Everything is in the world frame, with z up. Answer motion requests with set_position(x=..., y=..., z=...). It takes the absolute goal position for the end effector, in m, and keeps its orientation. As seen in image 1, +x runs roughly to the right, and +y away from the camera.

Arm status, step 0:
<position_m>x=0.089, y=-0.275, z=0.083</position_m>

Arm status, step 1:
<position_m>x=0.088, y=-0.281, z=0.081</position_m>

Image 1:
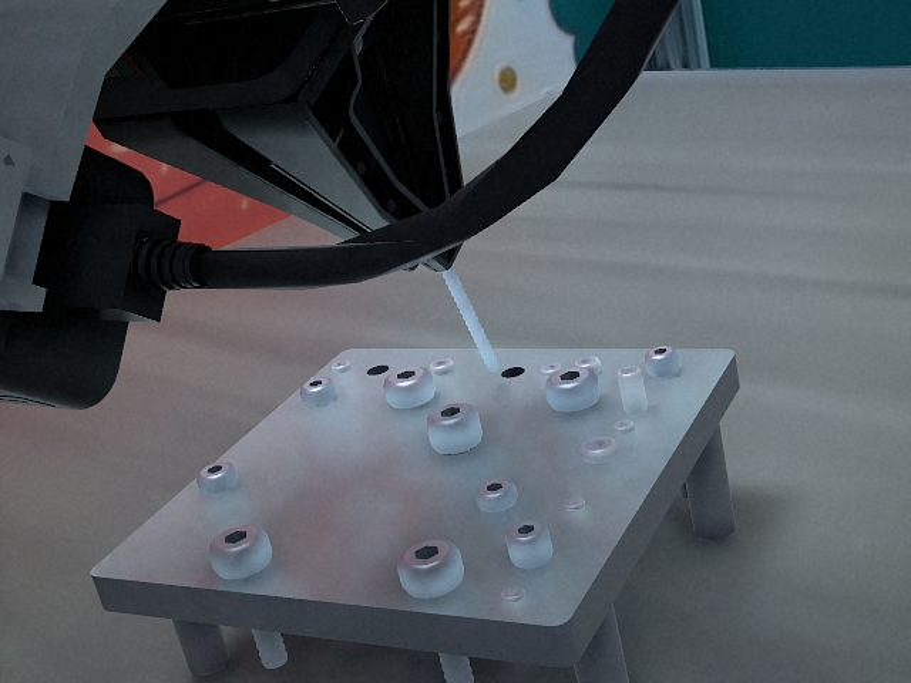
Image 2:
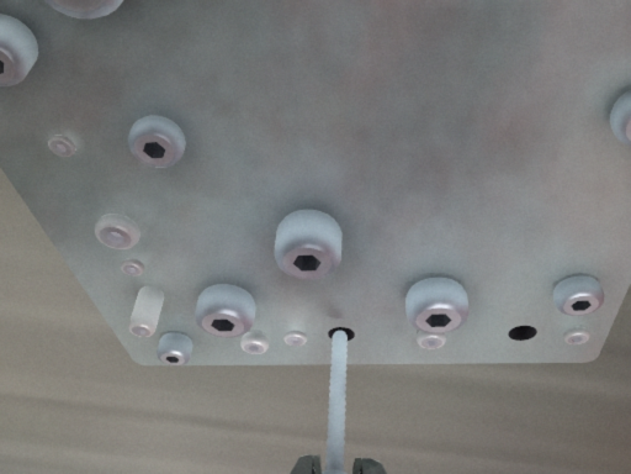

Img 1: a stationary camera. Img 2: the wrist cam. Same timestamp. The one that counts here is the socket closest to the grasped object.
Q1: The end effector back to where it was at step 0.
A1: set_position(x=0.089, y=-0.275, z=0.083)
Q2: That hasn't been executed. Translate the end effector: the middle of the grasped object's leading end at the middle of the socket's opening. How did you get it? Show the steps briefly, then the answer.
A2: Now at x=0.088, y=-0.281, z=0.081
Move by x=0.005, y=0.006, z=-0.005
x: 0.088 + 0.005 = 0.093
y: -0.281 + 0.006 = -0.275
z: 0.081 - 0.005 = 0.076
Final answer: set_position(x=0.093, y=-0.275, z=0.076)
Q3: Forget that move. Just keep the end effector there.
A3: set_position(x=0.088, y=-0.281, z=0.081)
